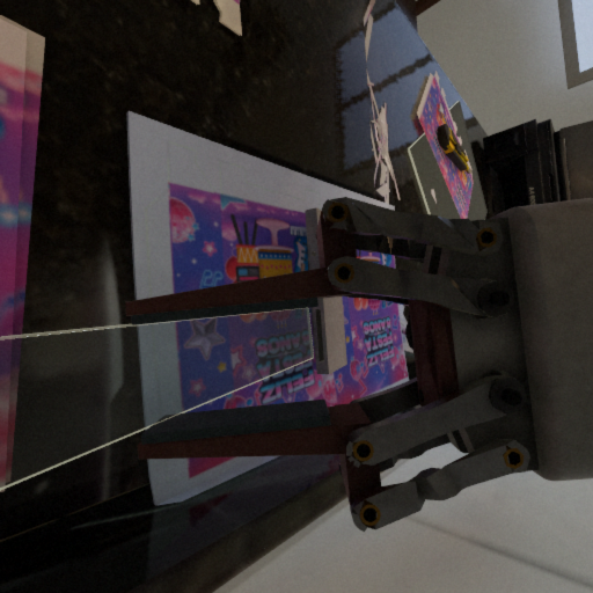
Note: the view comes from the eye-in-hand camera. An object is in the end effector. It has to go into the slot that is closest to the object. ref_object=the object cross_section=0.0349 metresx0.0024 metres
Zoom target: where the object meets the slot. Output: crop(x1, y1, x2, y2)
crop(200, 250, 380, 430)
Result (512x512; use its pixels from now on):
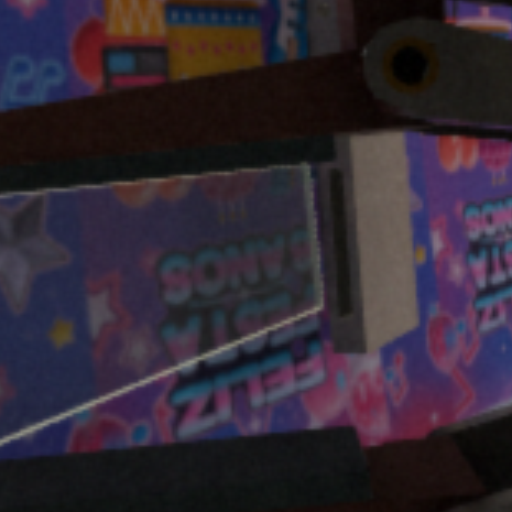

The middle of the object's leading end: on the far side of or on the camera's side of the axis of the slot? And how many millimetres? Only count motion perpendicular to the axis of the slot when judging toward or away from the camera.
Far side, 3.5 mm

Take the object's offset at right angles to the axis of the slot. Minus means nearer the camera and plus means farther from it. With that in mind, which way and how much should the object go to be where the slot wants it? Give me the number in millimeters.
-3.5 mm

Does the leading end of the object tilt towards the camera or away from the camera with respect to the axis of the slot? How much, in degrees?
Towards, 1 deg

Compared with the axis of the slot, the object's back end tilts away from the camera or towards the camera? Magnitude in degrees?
Away, 1 deg

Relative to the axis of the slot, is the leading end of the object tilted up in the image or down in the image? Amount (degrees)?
Up, 1 deg

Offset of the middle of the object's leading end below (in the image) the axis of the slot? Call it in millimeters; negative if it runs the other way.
-3.6

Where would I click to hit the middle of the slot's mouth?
(340, 243)

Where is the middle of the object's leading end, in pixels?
(313, 234)

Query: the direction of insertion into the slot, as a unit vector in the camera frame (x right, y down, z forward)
[0.46, 0.00, 0.89]

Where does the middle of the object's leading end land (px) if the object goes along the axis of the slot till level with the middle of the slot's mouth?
(324, 232)

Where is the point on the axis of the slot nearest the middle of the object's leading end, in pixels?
(330, 246)
